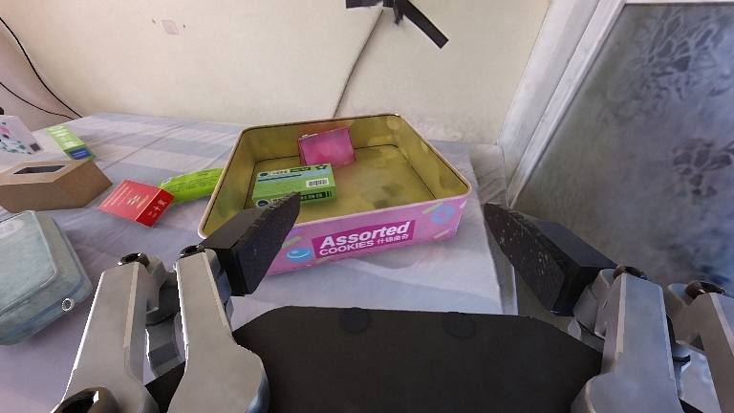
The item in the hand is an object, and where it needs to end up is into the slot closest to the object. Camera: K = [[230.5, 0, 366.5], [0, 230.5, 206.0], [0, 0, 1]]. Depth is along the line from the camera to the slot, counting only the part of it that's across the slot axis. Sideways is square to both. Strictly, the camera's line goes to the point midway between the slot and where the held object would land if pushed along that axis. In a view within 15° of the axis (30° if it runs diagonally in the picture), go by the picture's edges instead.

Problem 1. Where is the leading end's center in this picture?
(17, 150)

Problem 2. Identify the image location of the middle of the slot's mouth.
(39, 169)

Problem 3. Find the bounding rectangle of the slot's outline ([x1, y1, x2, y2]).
[11, 165, 66, 174]

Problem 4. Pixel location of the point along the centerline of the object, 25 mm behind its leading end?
(2, 134)

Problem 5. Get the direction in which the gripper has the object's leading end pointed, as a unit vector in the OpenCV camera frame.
[-0.14, 0.76, 0.63]

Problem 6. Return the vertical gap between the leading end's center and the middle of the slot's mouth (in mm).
31.1 mm

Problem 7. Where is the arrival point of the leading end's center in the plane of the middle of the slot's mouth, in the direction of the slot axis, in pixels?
(38, 169)

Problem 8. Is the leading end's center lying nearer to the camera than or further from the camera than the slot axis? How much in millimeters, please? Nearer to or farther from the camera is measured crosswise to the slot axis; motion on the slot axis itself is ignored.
Hard to tell from this view: somewhere between 7.0 mm nearer and 9.0 mm further. A closer look or another angle would help.

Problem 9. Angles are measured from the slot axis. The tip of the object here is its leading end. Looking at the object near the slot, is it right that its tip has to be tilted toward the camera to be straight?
Yes

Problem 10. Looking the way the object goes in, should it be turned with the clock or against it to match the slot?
Against it

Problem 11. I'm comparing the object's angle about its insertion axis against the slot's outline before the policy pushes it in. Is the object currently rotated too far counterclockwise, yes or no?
No.
